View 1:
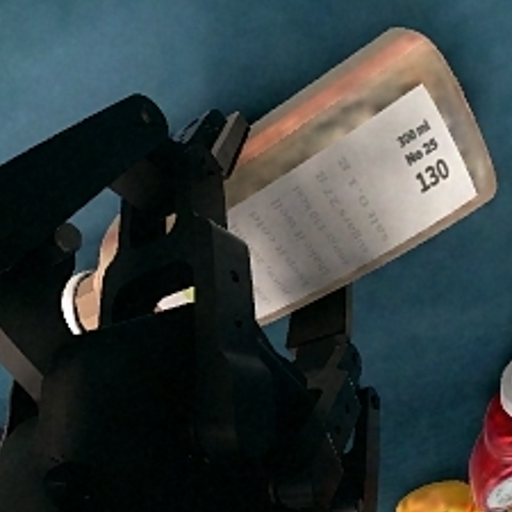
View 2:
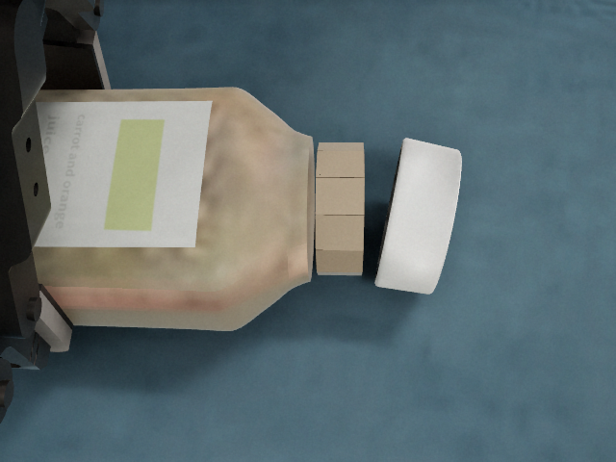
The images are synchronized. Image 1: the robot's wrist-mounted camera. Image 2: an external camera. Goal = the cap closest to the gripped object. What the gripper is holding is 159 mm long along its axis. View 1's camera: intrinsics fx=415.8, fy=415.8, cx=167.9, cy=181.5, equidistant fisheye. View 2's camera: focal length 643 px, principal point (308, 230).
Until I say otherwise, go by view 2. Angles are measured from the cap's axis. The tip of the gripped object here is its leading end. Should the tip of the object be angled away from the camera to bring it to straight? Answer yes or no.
no

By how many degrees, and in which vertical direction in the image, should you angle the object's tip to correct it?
10.3° down

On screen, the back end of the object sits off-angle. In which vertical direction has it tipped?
Down

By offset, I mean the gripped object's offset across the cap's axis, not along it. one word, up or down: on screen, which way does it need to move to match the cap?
up

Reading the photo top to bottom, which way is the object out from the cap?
Toward the bottom

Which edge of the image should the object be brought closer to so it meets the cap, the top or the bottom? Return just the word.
top

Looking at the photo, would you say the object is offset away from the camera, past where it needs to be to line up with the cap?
No

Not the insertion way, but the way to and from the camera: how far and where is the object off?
6.1 mm too close to the camera

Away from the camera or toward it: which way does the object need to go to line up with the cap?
away
